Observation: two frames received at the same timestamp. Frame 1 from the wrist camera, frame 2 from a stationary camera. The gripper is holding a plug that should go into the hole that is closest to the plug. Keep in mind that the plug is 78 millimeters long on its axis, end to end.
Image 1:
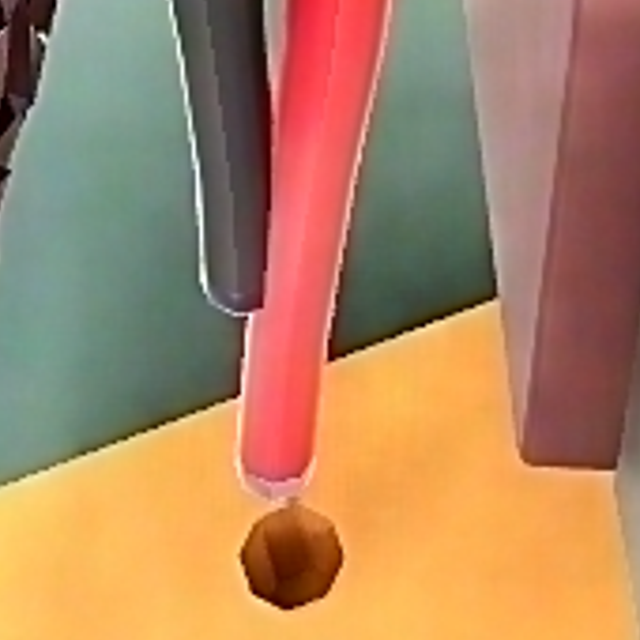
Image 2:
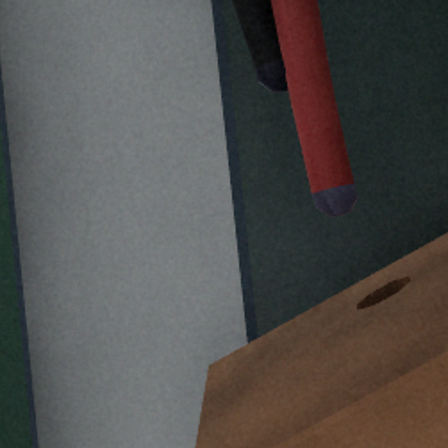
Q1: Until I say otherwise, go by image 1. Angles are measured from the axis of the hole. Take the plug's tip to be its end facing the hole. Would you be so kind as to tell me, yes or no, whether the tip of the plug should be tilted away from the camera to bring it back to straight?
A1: Yes
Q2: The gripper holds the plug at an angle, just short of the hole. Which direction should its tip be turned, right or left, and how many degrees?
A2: Right, 15 degrees
